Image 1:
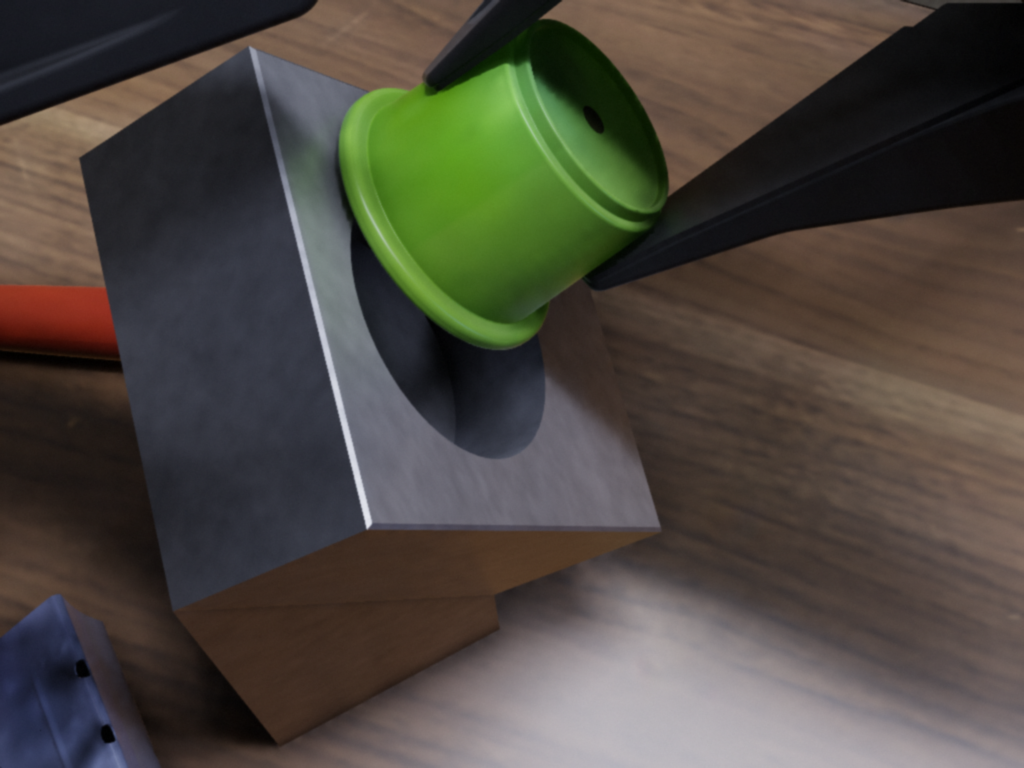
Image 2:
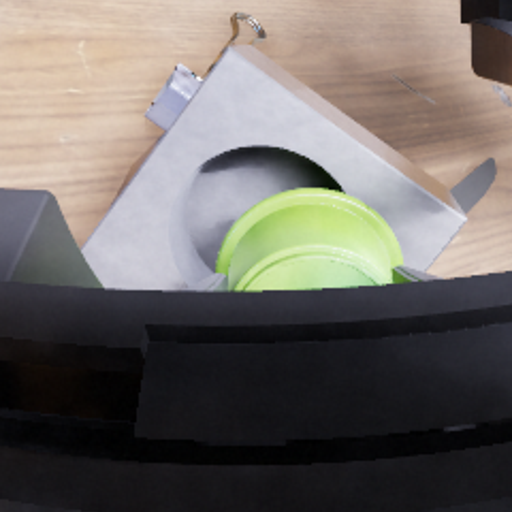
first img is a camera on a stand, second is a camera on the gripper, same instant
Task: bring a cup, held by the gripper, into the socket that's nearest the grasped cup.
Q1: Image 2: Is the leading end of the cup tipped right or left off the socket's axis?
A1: left
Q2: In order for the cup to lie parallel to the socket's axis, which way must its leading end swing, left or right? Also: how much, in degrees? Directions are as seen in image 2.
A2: 5° right
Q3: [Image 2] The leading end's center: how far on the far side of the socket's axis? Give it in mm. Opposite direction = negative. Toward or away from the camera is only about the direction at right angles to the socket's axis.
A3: 6
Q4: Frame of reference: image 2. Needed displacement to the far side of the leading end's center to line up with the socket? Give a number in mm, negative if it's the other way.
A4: -6
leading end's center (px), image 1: (443, 221)
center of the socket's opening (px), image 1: (454, 315)
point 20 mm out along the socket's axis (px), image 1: (547, 268)
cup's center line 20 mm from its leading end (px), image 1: (529, 163)
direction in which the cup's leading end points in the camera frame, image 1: [-0.74, 0.43, 0.51]
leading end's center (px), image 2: (309, 276)
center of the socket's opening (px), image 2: (261, 238)
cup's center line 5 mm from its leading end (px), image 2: (310, 282)
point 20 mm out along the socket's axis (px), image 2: (251, 261)
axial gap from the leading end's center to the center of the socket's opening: 3 mm
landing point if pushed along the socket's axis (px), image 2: (310, 272)
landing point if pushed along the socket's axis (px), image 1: (430, 228)
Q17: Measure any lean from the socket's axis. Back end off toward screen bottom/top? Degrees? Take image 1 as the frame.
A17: Toward screen top, 5°
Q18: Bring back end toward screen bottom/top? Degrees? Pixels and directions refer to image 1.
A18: Toward screen bottom, 5°
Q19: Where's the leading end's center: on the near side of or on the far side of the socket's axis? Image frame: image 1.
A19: far side
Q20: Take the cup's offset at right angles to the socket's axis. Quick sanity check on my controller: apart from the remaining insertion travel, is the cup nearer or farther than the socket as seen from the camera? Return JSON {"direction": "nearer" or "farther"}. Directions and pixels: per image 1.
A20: {"direction": "farther"}
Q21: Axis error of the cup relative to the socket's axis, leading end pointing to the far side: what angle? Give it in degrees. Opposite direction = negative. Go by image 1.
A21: 1
